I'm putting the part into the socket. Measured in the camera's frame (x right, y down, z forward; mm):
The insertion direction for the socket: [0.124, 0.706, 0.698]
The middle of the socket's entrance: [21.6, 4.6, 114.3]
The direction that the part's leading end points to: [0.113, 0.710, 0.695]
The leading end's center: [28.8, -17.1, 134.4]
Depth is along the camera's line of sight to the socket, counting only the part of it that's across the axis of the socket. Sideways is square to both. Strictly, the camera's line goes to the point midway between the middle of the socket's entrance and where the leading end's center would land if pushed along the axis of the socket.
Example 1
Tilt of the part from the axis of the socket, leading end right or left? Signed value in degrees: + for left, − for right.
0.6
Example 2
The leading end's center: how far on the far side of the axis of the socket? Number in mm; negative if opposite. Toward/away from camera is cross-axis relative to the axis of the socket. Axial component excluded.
30.4
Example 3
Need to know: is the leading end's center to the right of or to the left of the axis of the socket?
right
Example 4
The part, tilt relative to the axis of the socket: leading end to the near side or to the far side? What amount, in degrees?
near side, 0.4°
